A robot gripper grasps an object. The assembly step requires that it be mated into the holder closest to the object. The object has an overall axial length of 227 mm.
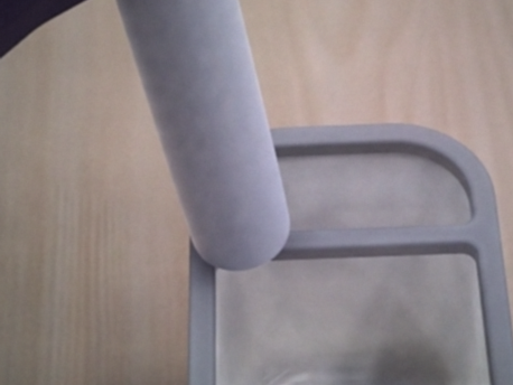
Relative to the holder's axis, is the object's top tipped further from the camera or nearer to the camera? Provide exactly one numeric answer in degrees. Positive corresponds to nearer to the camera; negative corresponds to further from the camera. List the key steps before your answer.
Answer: If it were straight, the object would be seen about 37° from end-on
It's seen about 33° from end-on
Its top leans 37 - 33 = 4° nearer to the camera, so its lower end points further from the camera
=> 4
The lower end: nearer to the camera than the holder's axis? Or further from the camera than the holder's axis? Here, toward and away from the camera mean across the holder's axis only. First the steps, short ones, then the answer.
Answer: Lower end at (241,231), holder at (341,183)
Gap along the axis ≈ 5.0 mm
Pushed straight in, it lands at (242,243)
Its miss has a component of 55.9 px nearer to the camera
Scale that way ≈ 3.12 px/mm
Offset = 55.9 / 3.12 = 17.9 mm
=> Nearer
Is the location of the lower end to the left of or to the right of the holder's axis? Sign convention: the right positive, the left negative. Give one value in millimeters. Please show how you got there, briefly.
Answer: Lower end at (241,231), holder at (341,183)
Gap along the axis ≈ 5.0 mm
Pushed straight in, it lands at (242,243)
Its miss has a component of 101.7 px to the left
Scale that way ≈ 3.96 px/mm
Offset = 101.7 / 3.96 = 25.7 mm
=> -25.7
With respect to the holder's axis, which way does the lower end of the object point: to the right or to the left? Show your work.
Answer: Lower end at (241,231)
50 mm back along its center line: (209,113)
If it were straight, that would be at (230,97)
The difference has a component of 22.0 px to the left
At about 4.45 px/mm, that's 22.0 / 4.45 = 4.9 mm
Its top leans asin(4.9 / 50) = 6° that way, so its lower end points to the right
=> Right
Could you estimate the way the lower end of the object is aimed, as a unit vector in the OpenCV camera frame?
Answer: [0.13, 0.56, 0.82]
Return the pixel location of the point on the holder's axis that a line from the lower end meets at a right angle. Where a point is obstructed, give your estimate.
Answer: (341,171)
